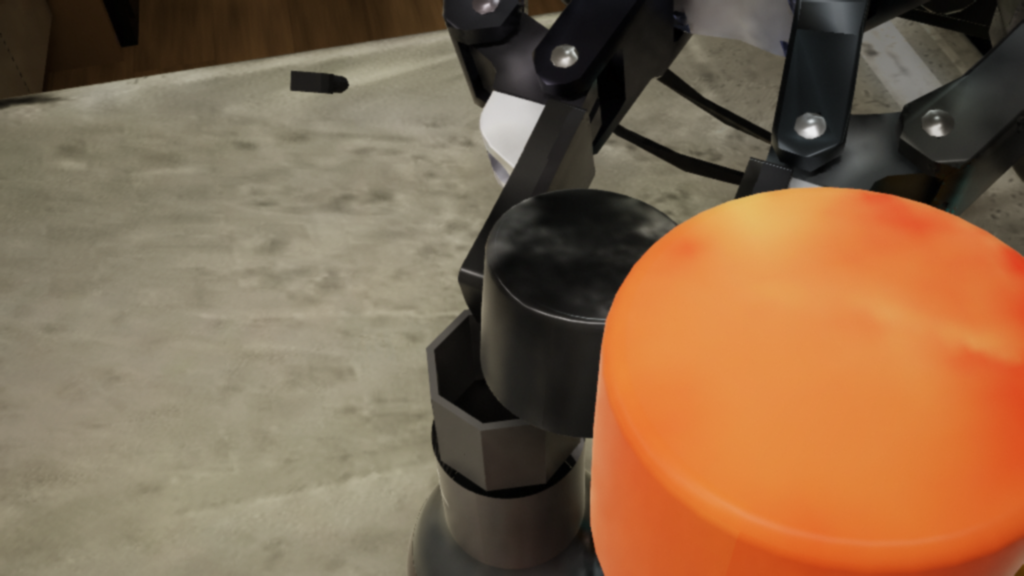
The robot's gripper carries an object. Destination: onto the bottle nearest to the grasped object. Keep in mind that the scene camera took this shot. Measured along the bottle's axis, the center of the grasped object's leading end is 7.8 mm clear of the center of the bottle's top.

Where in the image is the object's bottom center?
[579, 361]

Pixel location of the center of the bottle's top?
[502, 363]

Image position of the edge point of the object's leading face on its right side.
[680, 365]

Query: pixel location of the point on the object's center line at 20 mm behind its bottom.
[591, 270]

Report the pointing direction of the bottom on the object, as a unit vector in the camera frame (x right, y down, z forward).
[-0.05, 0.74, 0.67]

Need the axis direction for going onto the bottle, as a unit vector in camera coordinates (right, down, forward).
[0.03, 0.65, 0.76]

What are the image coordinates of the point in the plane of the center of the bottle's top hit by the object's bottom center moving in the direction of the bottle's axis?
[578, 388]

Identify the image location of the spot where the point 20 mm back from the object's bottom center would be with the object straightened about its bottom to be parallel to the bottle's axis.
[581, 283]

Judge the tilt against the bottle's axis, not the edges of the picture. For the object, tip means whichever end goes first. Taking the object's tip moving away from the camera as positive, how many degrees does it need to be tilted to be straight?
8°

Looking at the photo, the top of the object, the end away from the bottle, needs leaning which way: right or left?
left

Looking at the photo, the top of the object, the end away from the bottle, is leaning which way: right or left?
right

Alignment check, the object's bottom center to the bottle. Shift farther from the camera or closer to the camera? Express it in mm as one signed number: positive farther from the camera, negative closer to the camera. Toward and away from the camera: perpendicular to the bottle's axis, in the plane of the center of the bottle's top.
6

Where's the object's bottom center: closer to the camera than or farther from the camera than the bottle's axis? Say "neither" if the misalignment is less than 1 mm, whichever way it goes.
Closer
